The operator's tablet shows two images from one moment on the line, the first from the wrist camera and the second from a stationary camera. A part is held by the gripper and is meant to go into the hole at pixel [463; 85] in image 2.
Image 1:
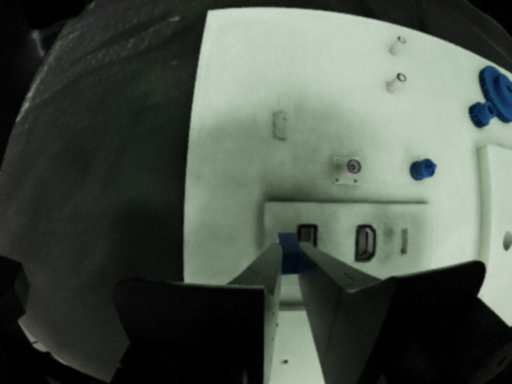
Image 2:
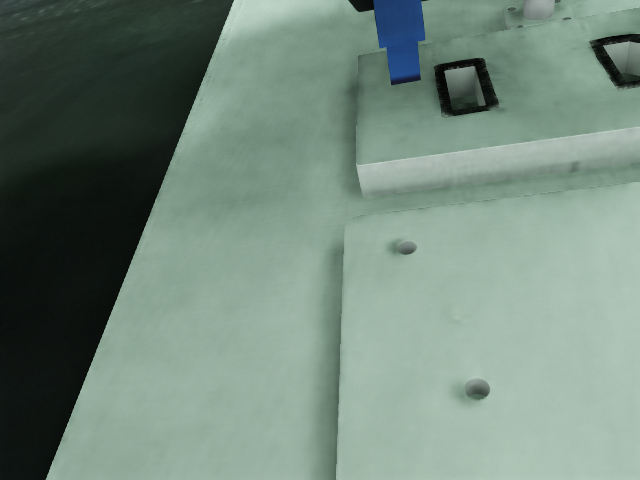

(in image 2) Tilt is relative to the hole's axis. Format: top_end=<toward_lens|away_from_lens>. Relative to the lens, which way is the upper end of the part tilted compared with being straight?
top_end=toward_lens
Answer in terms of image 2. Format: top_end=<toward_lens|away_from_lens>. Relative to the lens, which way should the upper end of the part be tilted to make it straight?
top_end=away_from_lens
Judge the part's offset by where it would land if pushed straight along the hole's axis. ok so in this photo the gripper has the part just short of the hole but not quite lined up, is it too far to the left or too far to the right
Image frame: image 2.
too far to the left
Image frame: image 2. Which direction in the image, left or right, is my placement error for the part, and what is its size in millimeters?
Left, 13.3 mm
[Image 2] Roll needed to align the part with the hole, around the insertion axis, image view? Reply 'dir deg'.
cw 3
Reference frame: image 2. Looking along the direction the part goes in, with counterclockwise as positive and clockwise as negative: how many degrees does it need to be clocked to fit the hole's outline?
-3°
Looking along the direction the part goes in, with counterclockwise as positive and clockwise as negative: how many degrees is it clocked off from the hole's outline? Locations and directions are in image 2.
3°
